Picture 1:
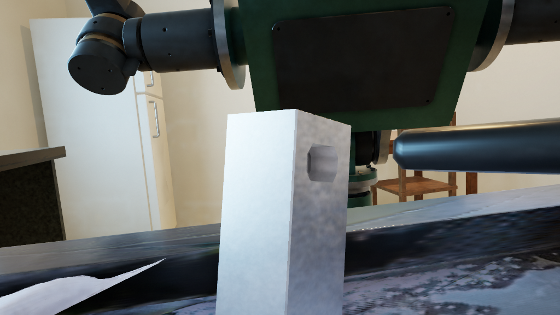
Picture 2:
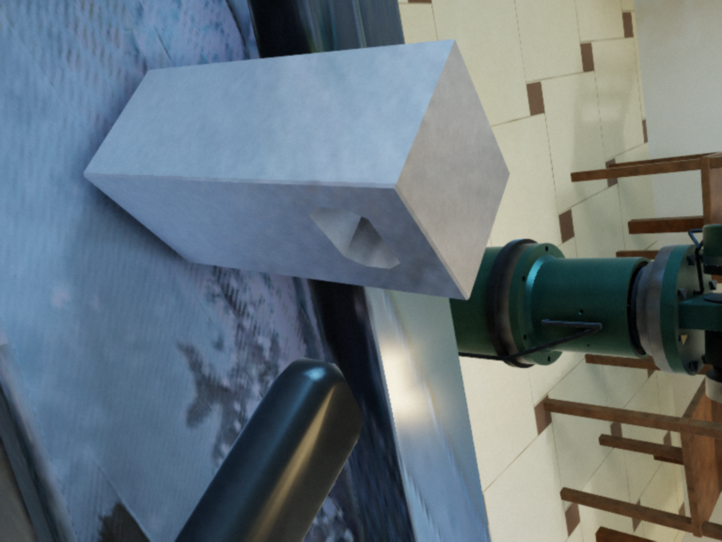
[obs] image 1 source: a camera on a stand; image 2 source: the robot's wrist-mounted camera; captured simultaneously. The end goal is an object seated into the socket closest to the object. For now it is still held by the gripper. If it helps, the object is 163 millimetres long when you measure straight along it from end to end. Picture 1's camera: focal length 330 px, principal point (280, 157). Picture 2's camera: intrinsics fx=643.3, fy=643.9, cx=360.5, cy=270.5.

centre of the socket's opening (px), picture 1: (323, 163)
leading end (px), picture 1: (402, 151)
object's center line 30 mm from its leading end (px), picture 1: (525, 148)
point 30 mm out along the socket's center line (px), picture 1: (419, 167)
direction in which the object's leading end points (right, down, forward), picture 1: [-0.58, 0.01, 0.81]
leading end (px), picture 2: (334, 378)
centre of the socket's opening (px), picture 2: (355, 239)
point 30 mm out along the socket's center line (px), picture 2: (288, 399)
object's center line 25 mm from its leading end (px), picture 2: (250, 519)
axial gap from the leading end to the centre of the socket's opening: 0.024 m
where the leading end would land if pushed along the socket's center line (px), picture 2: (384, 251)
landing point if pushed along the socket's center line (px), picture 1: (329, 150)

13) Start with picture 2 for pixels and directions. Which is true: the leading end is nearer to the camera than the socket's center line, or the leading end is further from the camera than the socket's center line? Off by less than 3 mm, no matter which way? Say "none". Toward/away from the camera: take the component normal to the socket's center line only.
none

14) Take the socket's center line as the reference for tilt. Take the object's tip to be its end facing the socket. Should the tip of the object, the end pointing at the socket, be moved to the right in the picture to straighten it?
No

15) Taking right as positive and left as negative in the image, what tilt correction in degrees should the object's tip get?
-9°

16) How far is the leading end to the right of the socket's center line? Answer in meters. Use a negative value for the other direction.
0.006

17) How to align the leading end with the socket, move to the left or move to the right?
left

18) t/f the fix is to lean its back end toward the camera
false

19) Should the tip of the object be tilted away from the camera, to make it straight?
No

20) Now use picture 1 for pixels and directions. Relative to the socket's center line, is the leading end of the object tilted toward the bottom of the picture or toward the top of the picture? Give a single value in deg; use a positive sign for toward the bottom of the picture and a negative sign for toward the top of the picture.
1
